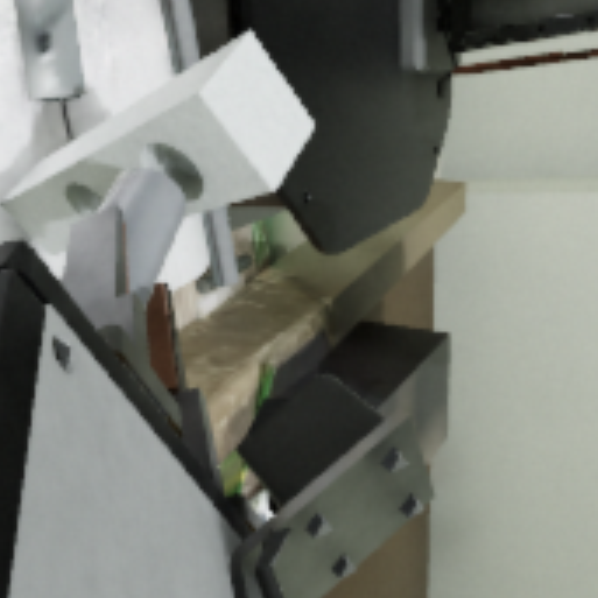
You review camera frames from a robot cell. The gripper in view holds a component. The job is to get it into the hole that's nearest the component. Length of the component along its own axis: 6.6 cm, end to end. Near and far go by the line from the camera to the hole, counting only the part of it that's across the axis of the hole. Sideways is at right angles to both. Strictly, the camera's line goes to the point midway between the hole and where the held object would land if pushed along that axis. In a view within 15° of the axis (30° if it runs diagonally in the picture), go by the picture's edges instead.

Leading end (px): (150, 198)
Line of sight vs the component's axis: 44°
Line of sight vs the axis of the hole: 53°
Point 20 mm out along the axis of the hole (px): (144, 208)
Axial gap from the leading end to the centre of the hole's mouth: 18 mm
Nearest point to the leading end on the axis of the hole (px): (148, 203)
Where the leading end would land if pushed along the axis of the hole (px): (174, 167)
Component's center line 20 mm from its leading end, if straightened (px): (121, 236)
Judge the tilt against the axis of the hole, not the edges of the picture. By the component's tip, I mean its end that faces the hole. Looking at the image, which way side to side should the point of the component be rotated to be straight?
Right
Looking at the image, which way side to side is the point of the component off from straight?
Left
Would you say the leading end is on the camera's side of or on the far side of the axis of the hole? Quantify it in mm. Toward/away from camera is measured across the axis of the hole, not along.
Can't tell exactly from this view: somewhere between 12 mm to the camera's side and 2 mm to the camera's side. A closer look or another angle would help.
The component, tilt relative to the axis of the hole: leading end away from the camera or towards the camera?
Away
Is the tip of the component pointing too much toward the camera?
No
